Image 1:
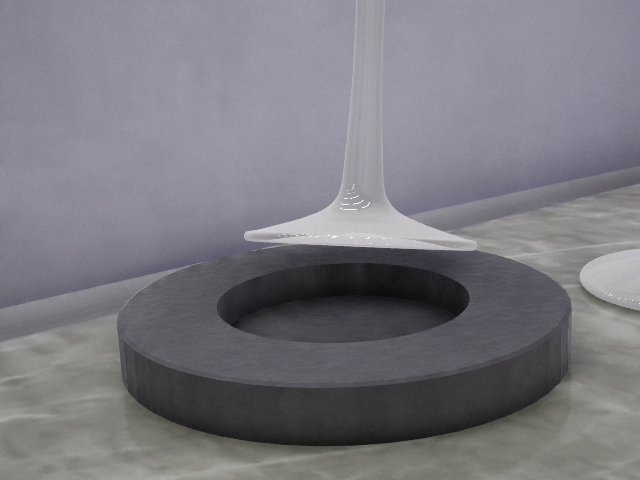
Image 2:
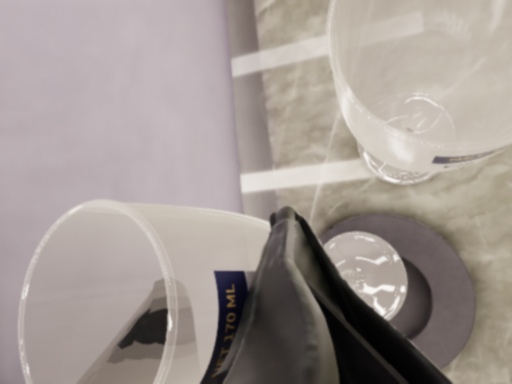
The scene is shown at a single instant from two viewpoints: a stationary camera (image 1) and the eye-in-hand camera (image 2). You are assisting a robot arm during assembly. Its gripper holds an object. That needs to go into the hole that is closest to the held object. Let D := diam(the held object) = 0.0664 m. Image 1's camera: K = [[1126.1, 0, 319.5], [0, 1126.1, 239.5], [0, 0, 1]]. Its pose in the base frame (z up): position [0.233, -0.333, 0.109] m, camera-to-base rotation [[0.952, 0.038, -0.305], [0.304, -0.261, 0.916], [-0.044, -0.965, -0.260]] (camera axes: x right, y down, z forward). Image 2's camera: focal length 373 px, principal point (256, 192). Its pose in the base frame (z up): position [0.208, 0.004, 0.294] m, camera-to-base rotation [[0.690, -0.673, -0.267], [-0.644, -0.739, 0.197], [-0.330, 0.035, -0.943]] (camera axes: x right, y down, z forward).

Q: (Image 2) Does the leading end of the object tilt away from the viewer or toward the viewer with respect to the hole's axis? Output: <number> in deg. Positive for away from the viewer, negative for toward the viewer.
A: +10
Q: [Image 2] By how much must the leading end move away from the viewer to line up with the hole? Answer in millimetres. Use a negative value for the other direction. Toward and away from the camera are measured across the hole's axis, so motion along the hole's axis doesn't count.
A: +13.1
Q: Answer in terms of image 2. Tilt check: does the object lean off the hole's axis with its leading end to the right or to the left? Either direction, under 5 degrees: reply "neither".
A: Right
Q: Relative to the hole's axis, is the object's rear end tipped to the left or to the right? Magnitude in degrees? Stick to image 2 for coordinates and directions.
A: 12 degrees left
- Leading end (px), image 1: (360, 246)
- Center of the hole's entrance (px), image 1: (342, 298)
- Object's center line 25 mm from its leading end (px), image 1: (364, 158)
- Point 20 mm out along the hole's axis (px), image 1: (339, 227)
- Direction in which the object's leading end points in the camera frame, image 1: [-0.05, 1.00, 0.01]
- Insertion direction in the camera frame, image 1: [0.04, 0.96, 0.26]
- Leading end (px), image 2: (357, 278)
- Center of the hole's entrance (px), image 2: (380, 298)
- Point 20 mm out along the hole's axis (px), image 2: (380, 307)
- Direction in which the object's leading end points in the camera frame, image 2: [0.49, 0.17, 0.86]
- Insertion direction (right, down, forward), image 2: [0.33, -0.04, 0.94]
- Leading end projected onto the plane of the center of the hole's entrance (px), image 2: (358, 275)
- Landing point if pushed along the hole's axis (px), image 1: (361, 275)
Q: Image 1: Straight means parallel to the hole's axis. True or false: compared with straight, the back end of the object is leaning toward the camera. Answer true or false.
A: false
